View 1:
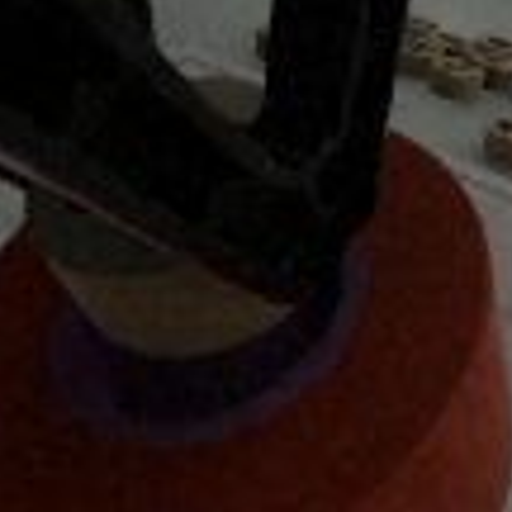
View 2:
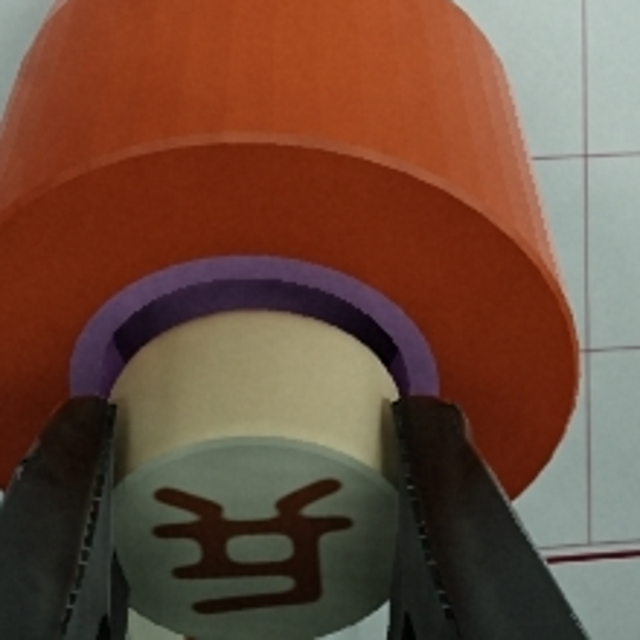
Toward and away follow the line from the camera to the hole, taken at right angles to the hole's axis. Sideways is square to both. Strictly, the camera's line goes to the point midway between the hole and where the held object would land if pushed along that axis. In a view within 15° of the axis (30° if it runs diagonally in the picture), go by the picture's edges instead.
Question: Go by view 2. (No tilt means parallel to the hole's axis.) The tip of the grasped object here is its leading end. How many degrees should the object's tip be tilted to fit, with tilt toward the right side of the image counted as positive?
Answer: 2°

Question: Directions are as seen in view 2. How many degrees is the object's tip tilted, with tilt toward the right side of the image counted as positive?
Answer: -2°

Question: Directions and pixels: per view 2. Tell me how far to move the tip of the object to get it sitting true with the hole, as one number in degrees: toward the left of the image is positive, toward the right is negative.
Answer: -2°

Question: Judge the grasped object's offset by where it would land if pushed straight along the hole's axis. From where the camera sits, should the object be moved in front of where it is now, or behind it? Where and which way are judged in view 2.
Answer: behind

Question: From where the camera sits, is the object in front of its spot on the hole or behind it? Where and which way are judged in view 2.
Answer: in front
